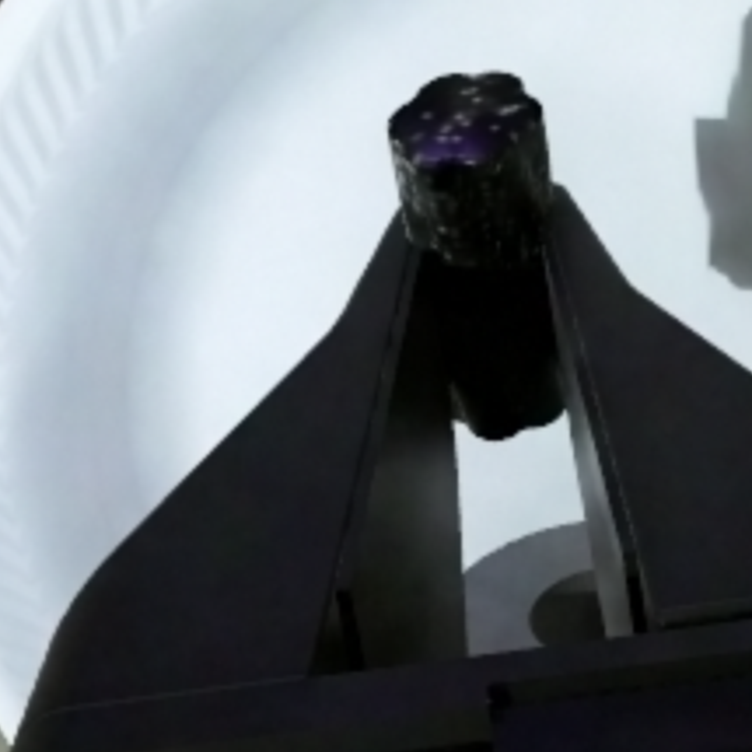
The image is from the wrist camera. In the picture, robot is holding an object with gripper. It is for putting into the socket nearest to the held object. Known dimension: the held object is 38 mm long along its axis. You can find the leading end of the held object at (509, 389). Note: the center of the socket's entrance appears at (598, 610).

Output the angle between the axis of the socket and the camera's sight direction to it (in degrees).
56°
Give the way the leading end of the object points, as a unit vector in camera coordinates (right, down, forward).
[0.12, 0.79, 0.60]
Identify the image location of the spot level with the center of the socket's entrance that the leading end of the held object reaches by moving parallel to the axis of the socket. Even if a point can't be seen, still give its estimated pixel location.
(546, 630)
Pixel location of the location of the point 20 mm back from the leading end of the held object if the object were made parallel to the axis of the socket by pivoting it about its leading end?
(484, 221)
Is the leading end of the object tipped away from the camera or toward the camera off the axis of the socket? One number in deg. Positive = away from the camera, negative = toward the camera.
+18
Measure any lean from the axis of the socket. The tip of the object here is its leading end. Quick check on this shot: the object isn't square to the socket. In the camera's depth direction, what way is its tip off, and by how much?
Away from the camera, 18°
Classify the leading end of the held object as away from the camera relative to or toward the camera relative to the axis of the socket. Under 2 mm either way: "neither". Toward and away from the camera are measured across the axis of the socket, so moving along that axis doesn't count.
Toward
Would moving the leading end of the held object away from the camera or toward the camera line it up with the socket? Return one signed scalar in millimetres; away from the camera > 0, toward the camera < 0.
+3
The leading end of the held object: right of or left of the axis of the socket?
Left
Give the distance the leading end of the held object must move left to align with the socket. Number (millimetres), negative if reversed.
-6
